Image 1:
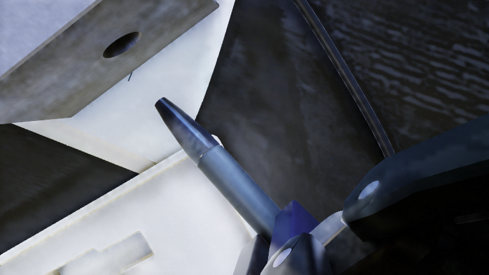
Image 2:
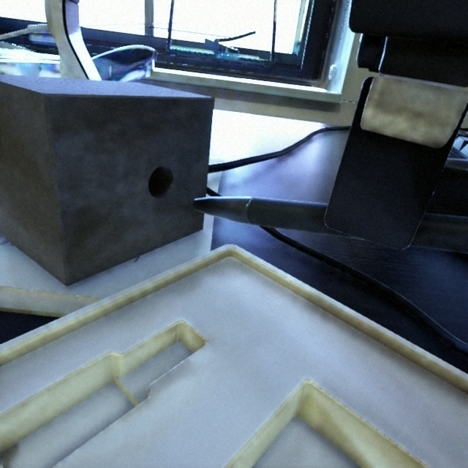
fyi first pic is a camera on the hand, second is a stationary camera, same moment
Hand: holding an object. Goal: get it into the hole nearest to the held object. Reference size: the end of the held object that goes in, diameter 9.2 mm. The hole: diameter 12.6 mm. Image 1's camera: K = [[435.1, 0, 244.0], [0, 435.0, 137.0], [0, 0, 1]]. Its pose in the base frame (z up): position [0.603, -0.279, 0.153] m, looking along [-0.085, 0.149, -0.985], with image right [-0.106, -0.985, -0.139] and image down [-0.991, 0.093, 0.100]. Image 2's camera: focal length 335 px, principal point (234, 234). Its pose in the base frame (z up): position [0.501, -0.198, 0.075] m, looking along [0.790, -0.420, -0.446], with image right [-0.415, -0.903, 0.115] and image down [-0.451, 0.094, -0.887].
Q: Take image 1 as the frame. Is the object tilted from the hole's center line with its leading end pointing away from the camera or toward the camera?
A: away
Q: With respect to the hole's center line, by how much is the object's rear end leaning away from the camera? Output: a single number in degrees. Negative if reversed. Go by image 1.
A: -12
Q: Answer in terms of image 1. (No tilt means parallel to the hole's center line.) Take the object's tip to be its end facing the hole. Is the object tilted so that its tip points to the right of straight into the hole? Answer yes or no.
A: no
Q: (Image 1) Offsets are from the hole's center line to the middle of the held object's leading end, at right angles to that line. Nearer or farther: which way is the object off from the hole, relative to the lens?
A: Farther
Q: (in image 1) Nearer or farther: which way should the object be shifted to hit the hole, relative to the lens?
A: Nearer
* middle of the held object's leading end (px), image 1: (160, 102)
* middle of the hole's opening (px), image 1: (122, 45)
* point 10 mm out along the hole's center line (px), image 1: (142, 74)
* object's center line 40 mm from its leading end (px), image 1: (253, 204)
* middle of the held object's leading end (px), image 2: (195, 204)
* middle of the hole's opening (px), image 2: (161, 182)
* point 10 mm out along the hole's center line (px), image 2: (180, 189)
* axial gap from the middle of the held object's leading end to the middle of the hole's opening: 19.0 mm
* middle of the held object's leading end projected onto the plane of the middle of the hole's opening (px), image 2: (159, 188)
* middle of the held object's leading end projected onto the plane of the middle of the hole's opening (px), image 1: (123, 48)
